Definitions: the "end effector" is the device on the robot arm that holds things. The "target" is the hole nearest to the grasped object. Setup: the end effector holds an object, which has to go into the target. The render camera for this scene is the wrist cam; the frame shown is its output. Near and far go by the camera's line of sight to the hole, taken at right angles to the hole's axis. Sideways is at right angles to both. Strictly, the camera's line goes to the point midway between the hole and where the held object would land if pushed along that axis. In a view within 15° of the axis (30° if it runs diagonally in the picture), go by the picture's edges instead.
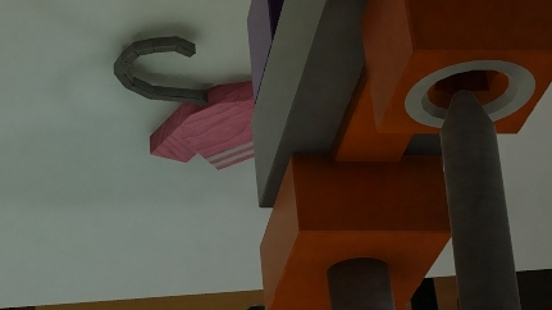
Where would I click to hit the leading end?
(462, 93)
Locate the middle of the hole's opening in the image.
(469, 95)
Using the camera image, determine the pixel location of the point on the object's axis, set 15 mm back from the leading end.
(477, 211)
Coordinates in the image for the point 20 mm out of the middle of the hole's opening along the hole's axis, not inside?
(499, 248)
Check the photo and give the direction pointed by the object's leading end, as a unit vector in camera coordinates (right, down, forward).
[0.04, -0.87, 0.49]
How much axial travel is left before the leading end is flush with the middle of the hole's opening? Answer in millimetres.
2.7 mm
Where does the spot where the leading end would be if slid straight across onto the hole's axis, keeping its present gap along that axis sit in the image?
(473, 115)
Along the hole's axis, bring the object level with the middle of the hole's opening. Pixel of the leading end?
(458, 73)
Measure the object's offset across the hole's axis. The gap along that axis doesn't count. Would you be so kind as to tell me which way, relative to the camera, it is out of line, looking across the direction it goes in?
Toward the camera
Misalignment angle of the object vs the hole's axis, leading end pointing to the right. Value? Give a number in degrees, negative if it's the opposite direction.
3
